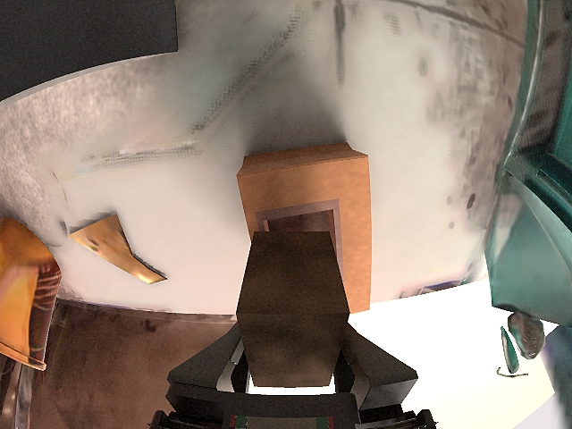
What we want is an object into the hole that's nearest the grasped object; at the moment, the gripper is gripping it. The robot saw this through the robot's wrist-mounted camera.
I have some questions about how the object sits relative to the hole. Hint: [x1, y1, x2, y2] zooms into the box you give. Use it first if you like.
[190, 170, 420, 400]
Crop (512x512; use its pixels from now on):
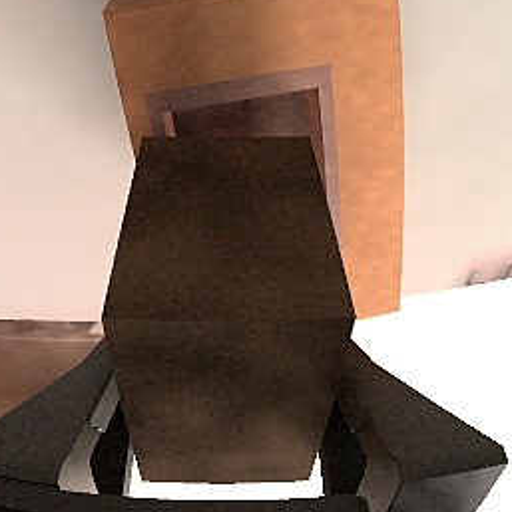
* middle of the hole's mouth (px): (256, 206)
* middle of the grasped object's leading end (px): (225, 238)
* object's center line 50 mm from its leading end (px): (226, 357)
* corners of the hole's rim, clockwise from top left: (162, 112), (318, 87), (331, 280), (203, 302)
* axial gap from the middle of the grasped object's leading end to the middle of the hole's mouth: 0.0102 m
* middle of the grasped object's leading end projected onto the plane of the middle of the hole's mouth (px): (223, 221)
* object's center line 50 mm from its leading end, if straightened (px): (239, 344)
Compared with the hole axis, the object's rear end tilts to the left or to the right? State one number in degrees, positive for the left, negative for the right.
4.9
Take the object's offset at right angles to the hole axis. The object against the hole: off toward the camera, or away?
away
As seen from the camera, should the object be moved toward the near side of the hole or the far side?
near
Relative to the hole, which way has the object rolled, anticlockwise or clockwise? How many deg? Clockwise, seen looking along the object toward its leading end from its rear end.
clockwise, 8.2°
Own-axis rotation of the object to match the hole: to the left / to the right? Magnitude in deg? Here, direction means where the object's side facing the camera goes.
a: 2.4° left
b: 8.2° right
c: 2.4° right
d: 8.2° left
d
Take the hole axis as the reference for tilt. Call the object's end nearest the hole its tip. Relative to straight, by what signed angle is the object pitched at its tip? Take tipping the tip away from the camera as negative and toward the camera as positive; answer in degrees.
+5.5°
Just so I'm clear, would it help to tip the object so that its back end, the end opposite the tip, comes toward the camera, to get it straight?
Yes
